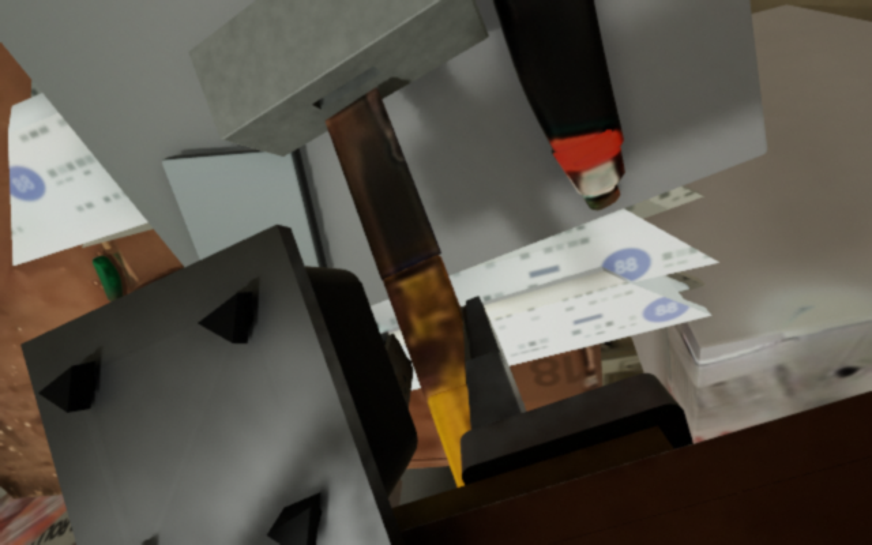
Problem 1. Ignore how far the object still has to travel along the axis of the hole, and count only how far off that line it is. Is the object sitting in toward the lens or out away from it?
in
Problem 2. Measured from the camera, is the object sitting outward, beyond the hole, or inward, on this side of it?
Inward
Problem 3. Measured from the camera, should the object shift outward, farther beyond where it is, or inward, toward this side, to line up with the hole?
Outward
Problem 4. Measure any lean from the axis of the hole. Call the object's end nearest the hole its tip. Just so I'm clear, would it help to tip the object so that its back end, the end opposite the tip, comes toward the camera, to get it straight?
No
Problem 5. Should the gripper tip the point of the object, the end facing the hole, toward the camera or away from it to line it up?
Toward the camera
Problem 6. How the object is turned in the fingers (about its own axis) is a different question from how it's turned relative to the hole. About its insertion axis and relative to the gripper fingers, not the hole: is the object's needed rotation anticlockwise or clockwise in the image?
clockwise
